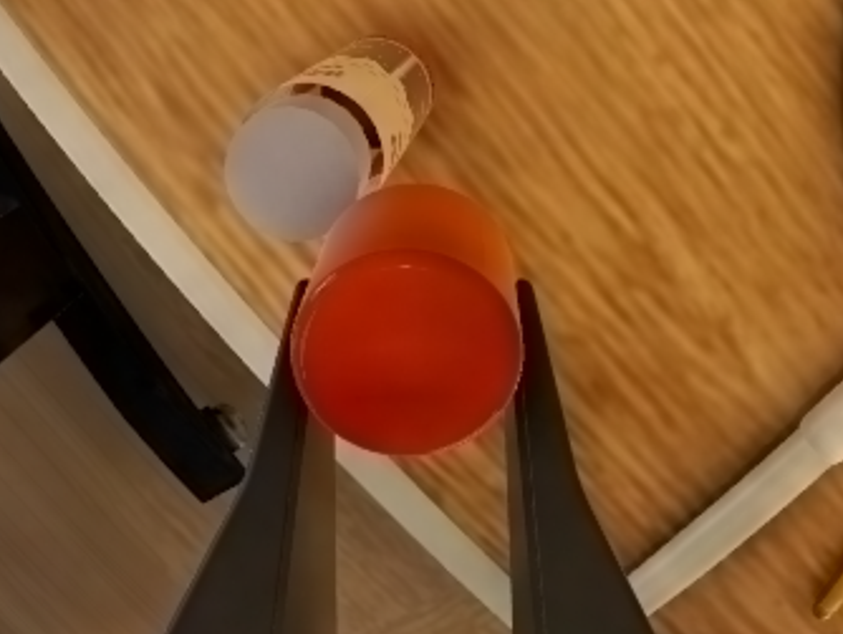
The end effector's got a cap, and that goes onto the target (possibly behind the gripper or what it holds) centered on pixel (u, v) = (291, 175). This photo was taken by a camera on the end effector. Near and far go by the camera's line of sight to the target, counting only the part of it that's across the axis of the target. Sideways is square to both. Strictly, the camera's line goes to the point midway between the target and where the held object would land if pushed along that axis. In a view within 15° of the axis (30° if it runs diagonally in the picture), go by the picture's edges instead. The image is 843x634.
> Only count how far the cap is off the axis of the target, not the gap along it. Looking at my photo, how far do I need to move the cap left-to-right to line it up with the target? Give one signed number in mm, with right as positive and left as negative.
-23.2 mm
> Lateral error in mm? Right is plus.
23.2 mm
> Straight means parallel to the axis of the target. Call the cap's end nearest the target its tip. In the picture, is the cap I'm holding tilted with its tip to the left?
Yes
